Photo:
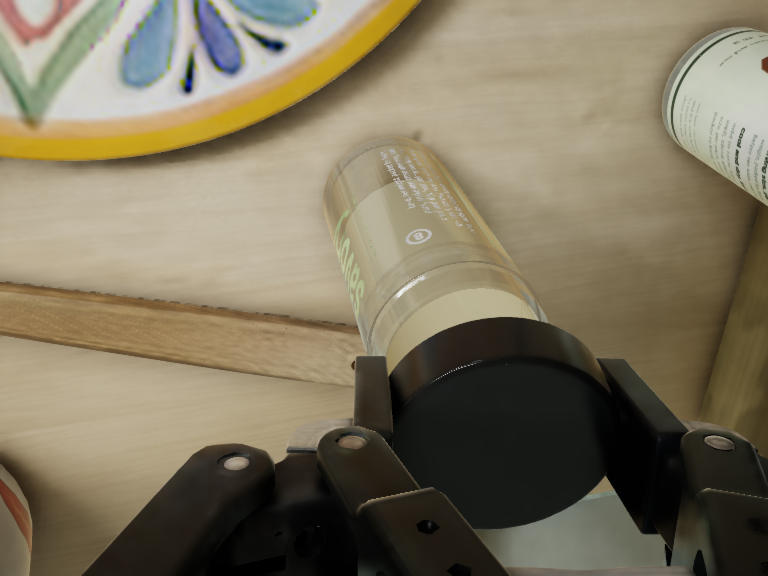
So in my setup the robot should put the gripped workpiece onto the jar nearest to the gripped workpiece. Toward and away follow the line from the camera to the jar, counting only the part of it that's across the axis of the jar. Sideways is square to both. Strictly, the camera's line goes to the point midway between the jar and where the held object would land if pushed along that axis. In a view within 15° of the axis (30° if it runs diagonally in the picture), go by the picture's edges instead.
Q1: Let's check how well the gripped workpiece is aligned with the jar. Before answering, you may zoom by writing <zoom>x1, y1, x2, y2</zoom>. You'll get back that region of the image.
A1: <zoom>290, 176, 690, 576</zoom>
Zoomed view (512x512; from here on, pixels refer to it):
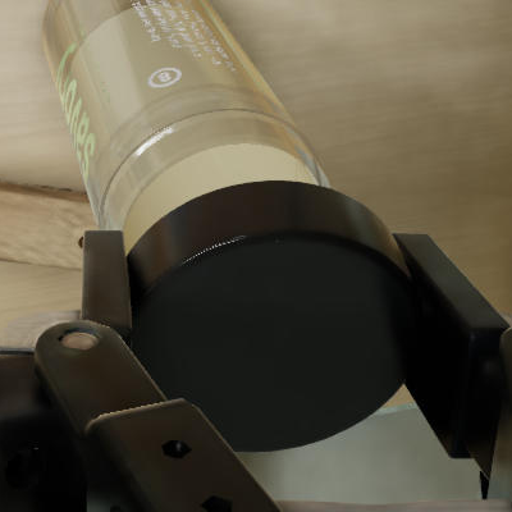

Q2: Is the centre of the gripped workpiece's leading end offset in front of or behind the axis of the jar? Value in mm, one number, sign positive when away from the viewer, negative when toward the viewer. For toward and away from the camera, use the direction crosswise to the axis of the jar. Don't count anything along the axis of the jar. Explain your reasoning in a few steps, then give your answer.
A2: Leading end at [257, 298], jar at [224, 233]
Gap along the axis ≈ 23.3 mm
Pushed straight on, it lands at [218, 219]
Its miss has a component of 15.2 px toward the viewer
Scale that way ≈ 3.89 px/mm
Offset = 15.2 / 3.89 = 3.9 mm
Answer: -3.9

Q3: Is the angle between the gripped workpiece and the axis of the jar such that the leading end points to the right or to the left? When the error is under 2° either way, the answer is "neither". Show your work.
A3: Leading end at [257, 298]
10 mm back along its center line: [268, 339]
If it were straight, that would be at [277, 338]
The difference has a component of 8.8 px to the left
At about 6.09 px/mm, that's 8.8 / 6.09 = 1.4 mm
Its back end leans asin(1.4 / 10) = 8° that way, so its leading end points to the right
Answer: Right
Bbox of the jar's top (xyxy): [112, 134, 334, 320]
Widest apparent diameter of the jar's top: 231 px
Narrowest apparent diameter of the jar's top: 174 px
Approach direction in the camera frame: [-0.20, -0.52, 0.83]
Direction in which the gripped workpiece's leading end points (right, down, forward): [-0.05, -0.54, 0.84]
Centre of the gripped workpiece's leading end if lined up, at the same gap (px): [263, 313]
